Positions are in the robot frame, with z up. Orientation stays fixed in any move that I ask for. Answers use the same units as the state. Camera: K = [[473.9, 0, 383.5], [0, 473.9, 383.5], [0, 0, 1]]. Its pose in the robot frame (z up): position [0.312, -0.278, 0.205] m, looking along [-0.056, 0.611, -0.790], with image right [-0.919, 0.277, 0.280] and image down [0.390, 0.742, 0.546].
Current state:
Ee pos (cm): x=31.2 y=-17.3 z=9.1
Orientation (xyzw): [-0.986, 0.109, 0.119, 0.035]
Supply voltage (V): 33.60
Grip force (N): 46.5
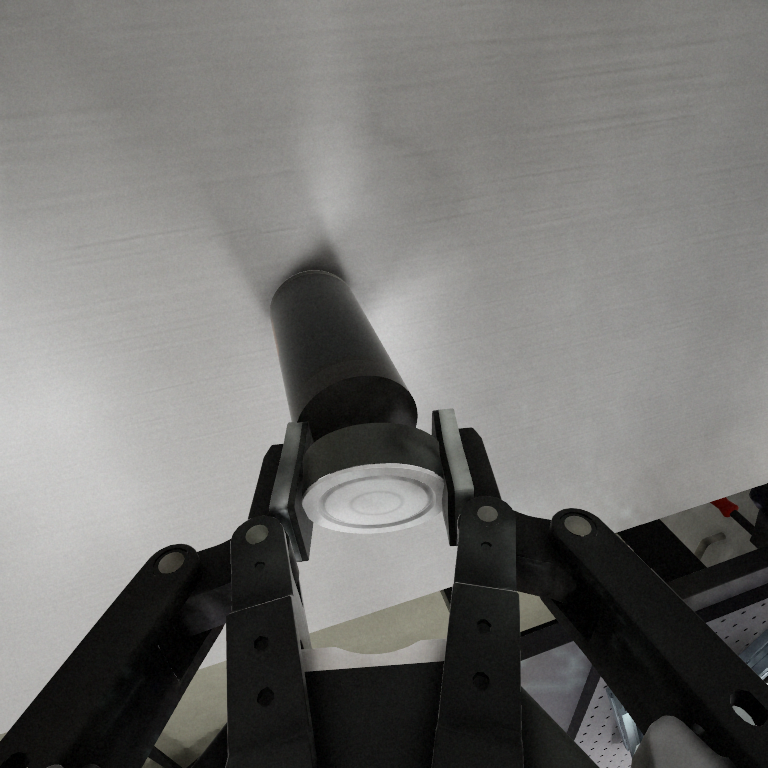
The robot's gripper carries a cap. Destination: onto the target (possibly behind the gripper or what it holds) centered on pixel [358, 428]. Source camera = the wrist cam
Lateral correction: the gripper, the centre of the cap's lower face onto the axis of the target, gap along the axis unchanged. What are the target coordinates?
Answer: x=31.3 y=-17.2 z=9.1
